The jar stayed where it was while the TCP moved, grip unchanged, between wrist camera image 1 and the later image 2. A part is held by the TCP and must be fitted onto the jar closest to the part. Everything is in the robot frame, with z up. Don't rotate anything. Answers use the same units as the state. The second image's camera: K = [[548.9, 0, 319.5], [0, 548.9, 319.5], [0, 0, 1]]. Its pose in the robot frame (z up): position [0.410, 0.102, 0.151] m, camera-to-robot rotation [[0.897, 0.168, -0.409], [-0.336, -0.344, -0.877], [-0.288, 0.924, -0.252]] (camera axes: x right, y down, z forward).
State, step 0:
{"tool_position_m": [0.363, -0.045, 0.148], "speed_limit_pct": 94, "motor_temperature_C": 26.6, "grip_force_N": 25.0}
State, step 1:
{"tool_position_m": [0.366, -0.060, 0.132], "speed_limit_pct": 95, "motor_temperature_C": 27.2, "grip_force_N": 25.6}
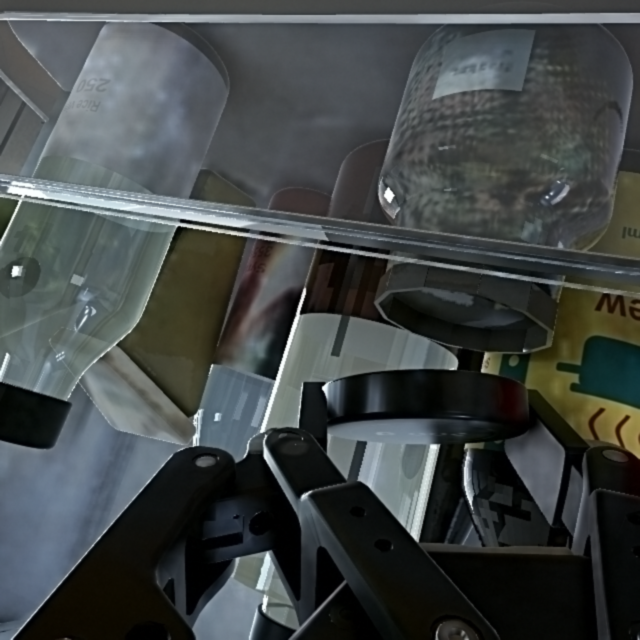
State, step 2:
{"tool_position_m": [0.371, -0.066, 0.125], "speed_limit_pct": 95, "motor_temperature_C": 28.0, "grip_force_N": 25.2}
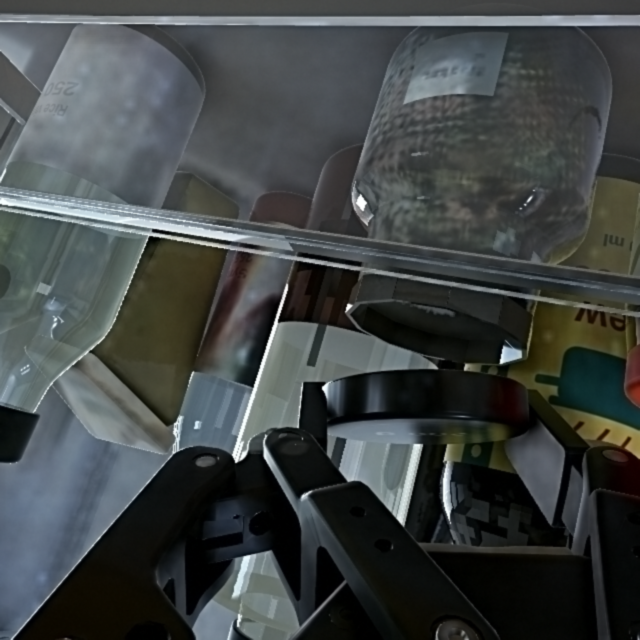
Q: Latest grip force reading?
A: 25.2 N
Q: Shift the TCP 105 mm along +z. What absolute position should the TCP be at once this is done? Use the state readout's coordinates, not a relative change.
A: [0.371, -0.066, 0.230]
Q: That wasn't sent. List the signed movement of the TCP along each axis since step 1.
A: [0.005, -0.006, -0.007]
